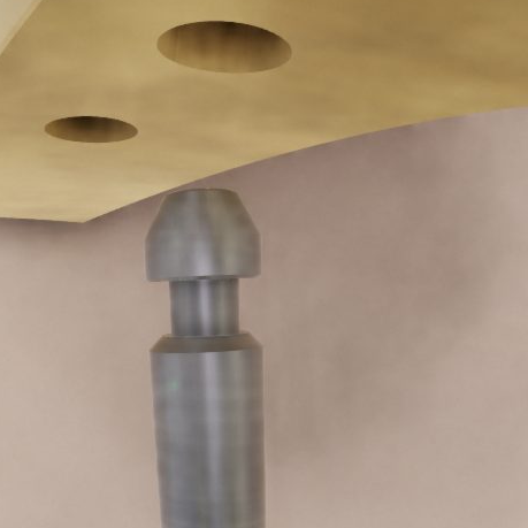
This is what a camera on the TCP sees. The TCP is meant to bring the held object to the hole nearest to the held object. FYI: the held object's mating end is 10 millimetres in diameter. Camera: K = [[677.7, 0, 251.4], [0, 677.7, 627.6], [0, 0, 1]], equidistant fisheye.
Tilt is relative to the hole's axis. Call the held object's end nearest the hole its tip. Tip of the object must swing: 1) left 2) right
2
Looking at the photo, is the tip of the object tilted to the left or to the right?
To the left.
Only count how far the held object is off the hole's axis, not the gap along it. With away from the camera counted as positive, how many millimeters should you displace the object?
-3 mm
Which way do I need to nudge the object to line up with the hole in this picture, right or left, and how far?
Right, 1 mm
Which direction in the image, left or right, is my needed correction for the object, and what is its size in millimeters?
Right, 1 mm
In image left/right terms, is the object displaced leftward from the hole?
Yes
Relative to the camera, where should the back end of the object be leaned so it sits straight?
Toward the camera
